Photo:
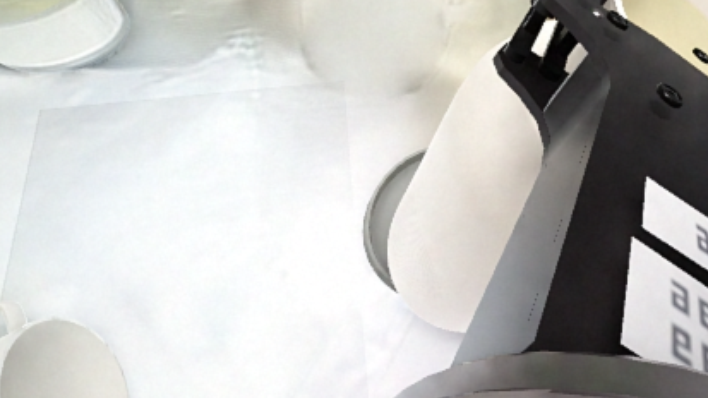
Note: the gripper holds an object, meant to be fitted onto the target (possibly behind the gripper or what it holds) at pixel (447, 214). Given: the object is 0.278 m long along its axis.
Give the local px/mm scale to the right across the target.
1.2
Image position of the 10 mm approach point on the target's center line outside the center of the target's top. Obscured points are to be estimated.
[448, 212]
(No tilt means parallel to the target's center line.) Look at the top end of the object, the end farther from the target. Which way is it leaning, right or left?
Right
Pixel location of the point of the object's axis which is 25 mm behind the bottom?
[484, 230]
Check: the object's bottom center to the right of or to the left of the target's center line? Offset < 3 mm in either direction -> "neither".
Right
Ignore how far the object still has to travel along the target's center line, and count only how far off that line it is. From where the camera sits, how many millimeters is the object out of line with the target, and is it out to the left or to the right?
23.9 mm, to the right
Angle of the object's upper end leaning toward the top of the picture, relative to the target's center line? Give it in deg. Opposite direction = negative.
+9
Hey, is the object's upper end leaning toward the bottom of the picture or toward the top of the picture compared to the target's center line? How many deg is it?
9° up
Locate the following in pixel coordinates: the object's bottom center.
[475, 239]
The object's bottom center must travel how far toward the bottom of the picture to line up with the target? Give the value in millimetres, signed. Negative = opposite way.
-20.7
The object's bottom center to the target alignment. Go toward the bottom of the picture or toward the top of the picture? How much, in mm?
20.7 mm up
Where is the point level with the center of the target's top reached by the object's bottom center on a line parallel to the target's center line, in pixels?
[472, 241]
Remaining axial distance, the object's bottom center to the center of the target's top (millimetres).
Hard to tell from nearly end-on: roughly 0 to 27 mm. A look from the side would settle it.
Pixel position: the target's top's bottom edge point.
[434, 297]
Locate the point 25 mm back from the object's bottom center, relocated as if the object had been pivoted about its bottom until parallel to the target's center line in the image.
[479, 234]
